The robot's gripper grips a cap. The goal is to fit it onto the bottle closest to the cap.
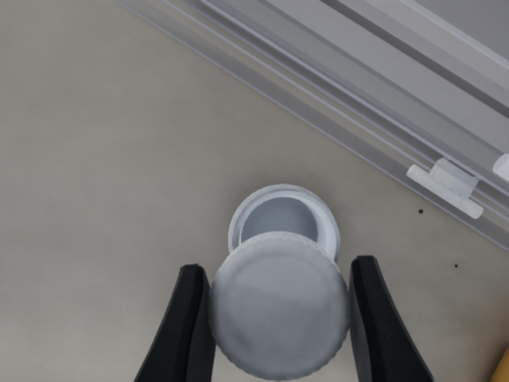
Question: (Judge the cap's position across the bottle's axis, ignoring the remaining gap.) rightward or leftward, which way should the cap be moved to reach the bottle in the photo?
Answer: rightward
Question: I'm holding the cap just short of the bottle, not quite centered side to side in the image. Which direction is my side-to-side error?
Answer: Leftward.
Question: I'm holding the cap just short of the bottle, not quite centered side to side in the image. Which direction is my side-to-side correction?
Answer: Rightward.
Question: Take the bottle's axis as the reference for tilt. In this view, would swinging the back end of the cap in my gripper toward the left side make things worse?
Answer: Yes
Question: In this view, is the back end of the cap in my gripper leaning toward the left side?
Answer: Yes
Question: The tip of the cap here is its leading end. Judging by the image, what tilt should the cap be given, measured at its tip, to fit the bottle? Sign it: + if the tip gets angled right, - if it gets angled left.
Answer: -4°
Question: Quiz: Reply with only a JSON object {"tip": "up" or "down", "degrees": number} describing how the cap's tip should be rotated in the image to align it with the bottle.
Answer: {"tip": "down", "degrees": 4}
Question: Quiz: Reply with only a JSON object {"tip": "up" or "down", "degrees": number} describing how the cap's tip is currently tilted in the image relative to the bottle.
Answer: {"tip": "up", "degrees": 4}
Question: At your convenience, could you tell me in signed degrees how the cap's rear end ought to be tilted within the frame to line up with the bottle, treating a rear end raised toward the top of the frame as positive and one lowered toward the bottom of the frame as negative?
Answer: +4°
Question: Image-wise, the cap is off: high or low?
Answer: Low
